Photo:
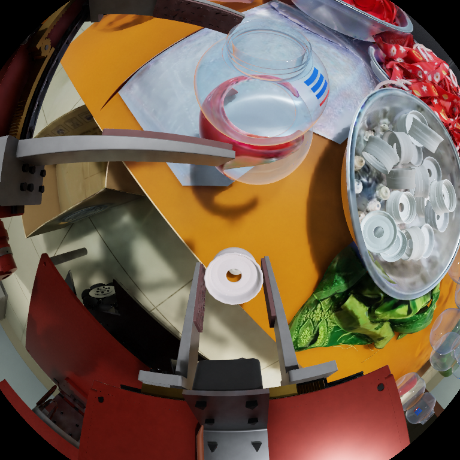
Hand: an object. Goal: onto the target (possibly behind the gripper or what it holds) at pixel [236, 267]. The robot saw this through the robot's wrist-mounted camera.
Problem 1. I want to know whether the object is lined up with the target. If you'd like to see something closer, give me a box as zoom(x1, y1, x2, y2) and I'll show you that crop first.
zoom(180, 230, 280, 330)
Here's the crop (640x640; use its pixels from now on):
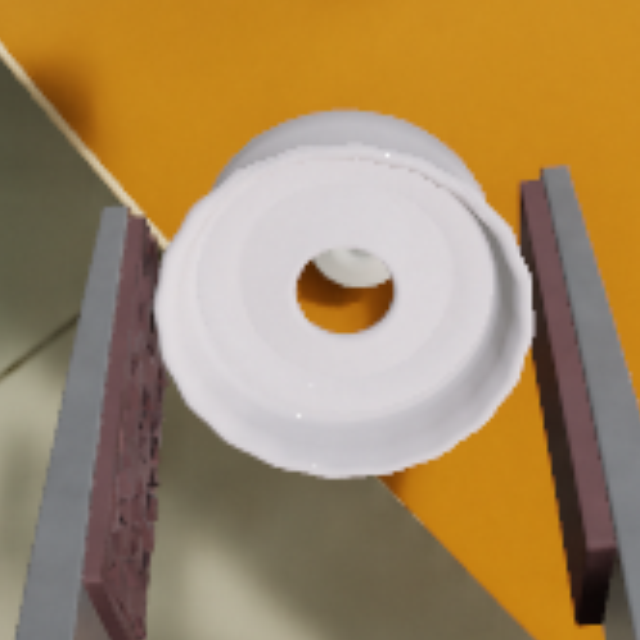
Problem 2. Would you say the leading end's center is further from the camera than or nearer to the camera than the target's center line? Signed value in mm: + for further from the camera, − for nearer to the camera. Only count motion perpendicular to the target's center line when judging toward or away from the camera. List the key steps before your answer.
Leading end at [345, 249], target at [358, 241]
Gap along the axis ≈ 26.7 mm
Pushed straight on, it lands at [351, 198]
Its miss has a component of 41.5 px nearer to the camera
Scale that way ≈ 5.86 px/mm
Offset = 41.5 / 5.86 = 7.1 mm
So: -7.1
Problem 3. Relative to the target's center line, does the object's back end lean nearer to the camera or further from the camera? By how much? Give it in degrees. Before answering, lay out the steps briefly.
Leading end at [345, 249]
20 mm back along its center line: [343, 312]
If it were straight, that would be at [340, 298]
The difference has a component of 14.6 px further from the camera
At about 7.37 px/mm, that's 14.6 / 7.37 = 2.0 mm
Its back end leans asin(2.0 / 20) = 6° that way, so its leading end points nearer to the camera
So: further, 6°
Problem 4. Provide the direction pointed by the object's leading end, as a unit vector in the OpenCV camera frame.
[0.03, -0.21, 0.98]
